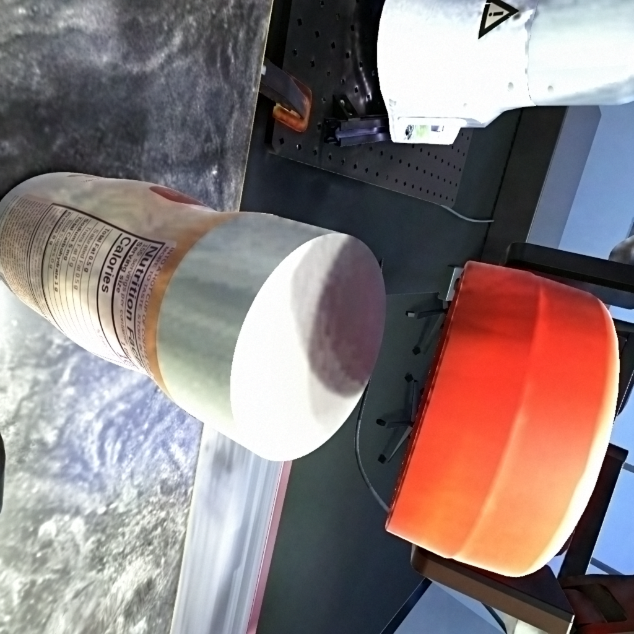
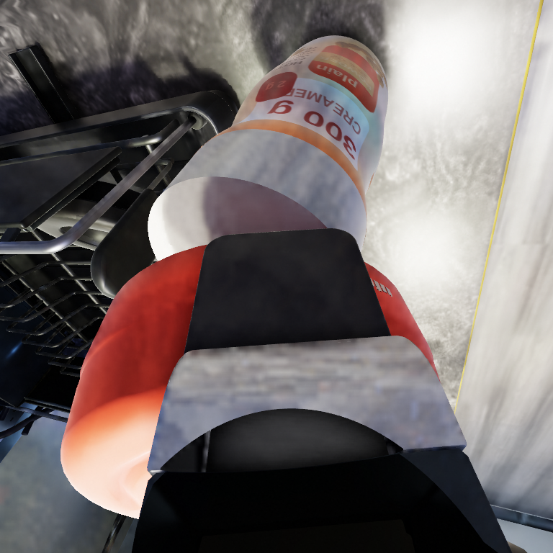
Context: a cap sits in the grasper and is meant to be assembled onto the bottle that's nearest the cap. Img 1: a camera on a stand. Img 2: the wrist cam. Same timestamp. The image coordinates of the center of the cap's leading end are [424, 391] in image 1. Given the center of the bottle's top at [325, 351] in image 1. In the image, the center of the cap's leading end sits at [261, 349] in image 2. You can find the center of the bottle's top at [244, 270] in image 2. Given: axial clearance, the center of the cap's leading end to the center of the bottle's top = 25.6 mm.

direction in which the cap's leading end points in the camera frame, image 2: [-0.06, -0.67, 0.74]
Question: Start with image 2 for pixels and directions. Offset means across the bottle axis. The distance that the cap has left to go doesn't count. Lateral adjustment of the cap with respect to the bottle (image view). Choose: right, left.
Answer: Left
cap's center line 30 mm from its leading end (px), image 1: [541, 430]
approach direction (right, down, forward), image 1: [-0.76, -0.29, 0.58]
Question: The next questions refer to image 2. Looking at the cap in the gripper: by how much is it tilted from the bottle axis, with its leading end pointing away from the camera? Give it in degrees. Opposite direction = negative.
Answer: 10.7
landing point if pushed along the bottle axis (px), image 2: [287, 280]
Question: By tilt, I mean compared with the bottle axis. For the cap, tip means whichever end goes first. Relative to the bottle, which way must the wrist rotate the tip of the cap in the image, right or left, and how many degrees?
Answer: Right, 18.0 degrees
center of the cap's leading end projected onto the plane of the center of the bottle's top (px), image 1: [349, 358]
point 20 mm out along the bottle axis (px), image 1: [385, 378]
